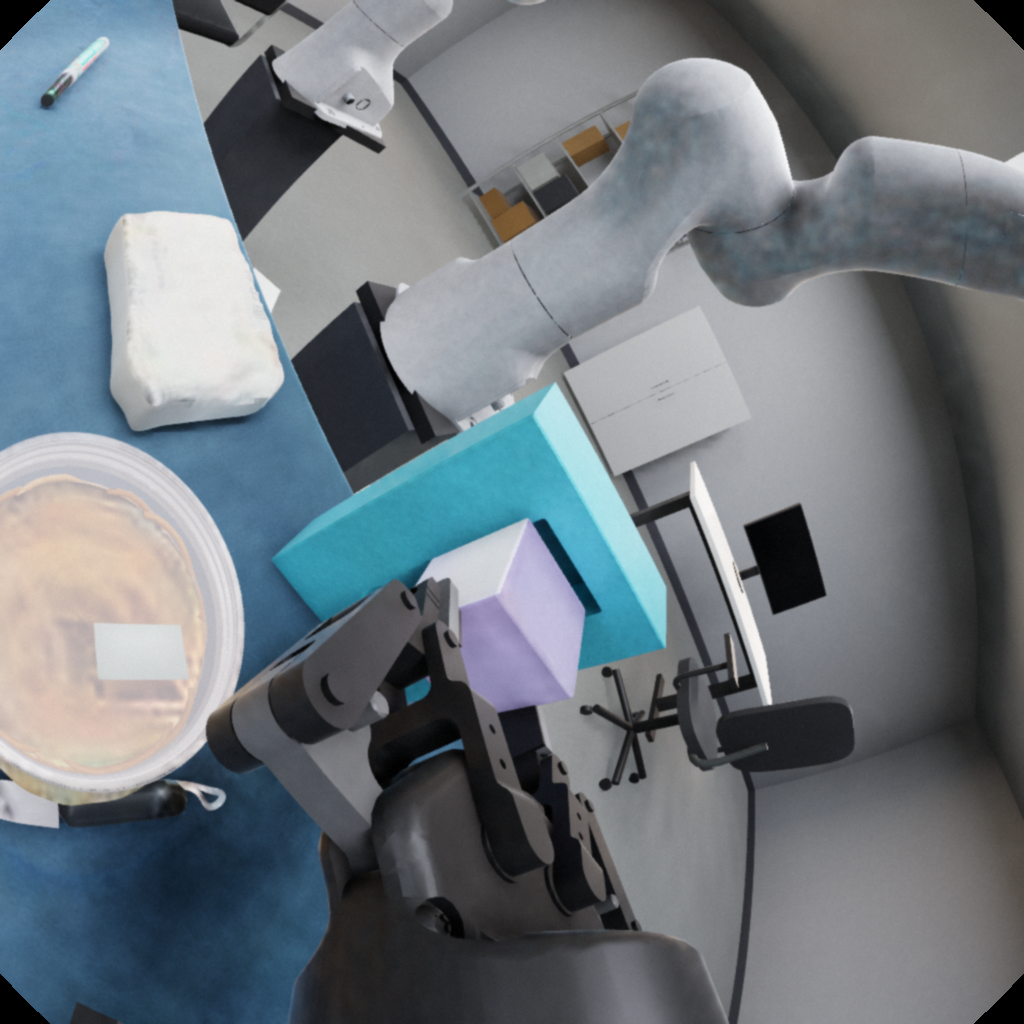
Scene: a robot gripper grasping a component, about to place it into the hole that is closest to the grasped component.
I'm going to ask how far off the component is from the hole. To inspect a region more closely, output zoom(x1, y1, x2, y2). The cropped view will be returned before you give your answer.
zoom(320, 380, 650, 710)
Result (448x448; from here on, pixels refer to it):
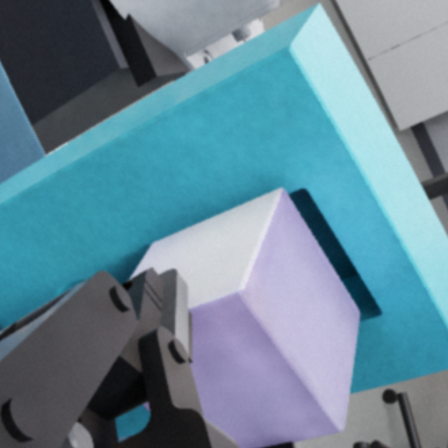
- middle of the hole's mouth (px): (277, 278)
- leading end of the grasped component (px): (255, 276)
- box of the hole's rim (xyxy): [172, 186, 383, 351]
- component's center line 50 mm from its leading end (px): (214, 389)
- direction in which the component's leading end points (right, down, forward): [0.21, -0.47, 0.86]
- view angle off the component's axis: 39°
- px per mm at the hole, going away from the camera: 2.3
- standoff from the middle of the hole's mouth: 2.4 mm
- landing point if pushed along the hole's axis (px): (257, 272)
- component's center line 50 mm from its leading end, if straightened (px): (206, 391)
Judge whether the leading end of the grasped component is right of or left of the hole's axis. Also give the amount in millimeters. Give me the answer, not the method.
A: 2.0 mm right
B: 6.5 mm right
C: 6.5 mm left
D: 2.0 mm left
C
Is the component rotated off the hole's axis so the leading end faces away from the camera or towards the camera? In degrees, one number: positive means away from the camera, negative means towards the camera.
2
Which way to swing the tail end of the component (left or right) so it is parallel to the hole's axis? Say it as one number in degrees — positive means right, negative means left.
-2
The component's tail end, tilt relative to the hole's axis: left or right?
right
